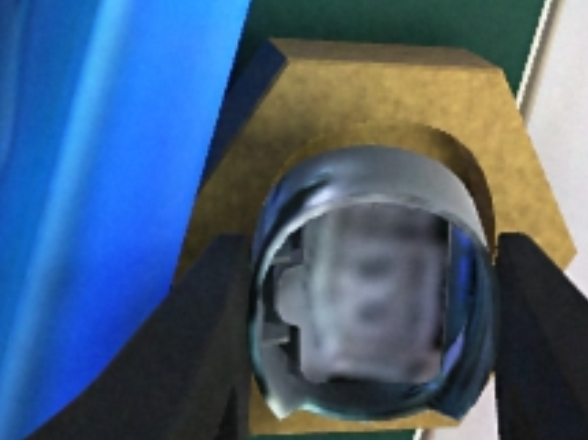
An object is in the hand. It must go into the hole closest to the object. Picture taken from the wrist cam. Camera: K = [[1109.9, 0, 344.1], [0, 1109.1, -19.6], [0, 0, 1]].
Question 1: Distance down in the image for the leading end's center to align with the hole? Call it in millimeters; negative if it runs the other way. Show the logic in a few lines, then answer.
Leading end at (367, 264), hole at (378, 252)
Gap along the axis ≈ 11.6 mm
Pushed straight in, it lands at (341, 227)
Its miss has a component of 28.6 px up in the image
Scale that way ≈ 7.98 px/mm
Offset = 28.6 / 7.98 = 3.6 mm
Answer: 3.6

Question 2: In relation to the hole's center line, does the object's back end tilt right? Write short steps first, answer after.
Leading end at (367, 264)
10 mm back along its center line: (373, 312)
If it were straight, that would be at (393, 303)
The difference has a component of 20.0 px left
At about 9.62 px/mm, that's 20.0 / 9.62 = 2.1 mm
Its back end leans asin(2.1 / 10) = 12° that way, so its leading end points right
Answer: No

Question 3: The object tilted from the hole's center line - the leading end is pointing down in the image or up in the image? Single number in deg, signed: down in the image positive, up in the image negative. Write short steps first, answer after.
Leading end at (367, 264)
10 mm back along its center line: (373, 312)
If it were straight, that would be at (393, 303)
The difference has a component of 8.4 px down in the image
At about 9.43 px/mm, that's 8.4 / 9.43 = 0.9 mm
Its back end leans asin(0.9 / 10) = 5° that way, so its leading end points up in the image
Answer: -5

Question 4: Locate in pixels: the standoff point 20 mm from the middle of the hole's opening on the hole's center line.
(431, 325)
